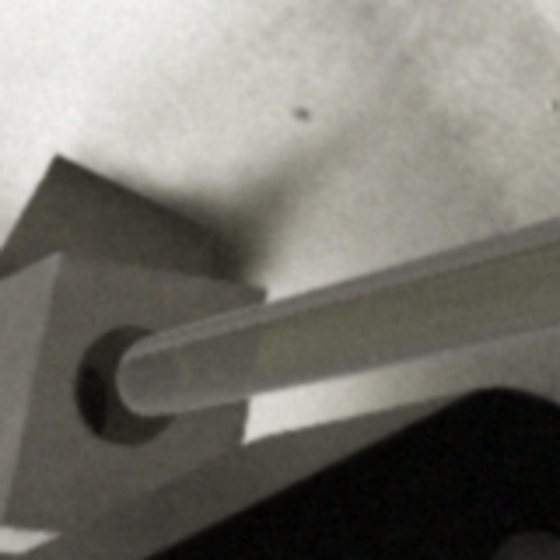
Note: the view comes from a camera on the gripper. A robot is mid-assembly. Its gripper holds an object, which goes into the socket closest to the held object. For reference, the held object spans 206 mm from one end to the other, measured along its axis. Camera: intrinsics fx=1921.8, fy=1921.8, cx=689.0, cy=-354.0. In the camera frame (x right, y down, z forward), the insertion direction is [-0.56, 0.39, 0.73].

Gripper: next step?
It's lined up and straight, so slide it straight in.
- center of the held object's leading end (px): [151, 377]
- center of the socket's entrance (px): [129, 385]
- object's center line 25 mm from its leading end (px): [219, 359]
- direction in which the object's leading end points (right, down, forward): [-0.56, 0.37, 0.74]
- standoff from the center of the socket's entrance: 4 mm
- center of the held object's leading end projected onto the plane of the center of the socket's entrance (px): [141, 380]
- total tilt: 1.2°
